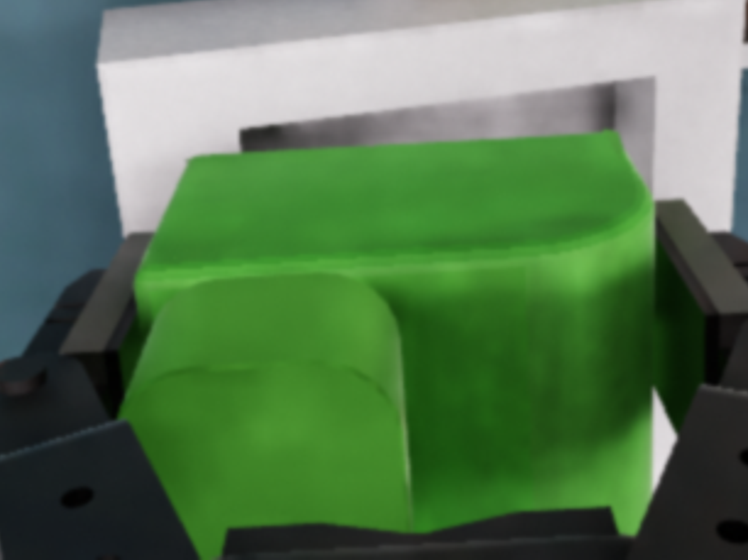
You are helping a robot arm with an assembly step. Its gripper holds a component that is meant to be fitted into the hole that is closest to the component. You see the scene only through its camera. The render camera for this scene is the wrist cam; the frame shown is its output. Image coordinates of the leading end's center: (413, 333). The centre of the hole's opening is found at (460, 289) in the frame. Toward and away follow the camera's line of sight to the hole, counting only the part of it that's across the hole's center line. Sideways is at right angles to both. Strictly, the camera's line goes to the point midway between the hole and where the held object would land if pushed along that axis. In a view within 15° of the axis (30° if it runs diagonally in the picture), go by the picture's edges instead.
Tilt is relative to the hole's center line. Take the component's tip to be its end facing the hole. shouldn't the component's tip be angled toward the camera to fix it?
yes
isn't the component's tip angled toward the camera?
no
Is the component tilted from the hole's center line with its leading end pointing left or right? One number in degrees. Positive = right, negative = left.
9
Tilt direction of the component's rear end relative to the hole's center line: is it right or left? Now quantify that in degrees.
Left, 9 degrees
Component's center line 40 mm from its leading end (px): (423, 504)
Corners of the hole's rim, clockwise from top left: (238, 128), (656, 75), (644, 421), (277, 488)
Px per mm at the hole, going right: 6.1
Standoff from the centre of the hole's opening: 9.2 mm
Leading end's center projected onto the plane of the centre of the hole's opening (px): (400, 302)
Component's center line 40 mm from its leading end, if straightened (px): (488, 514)
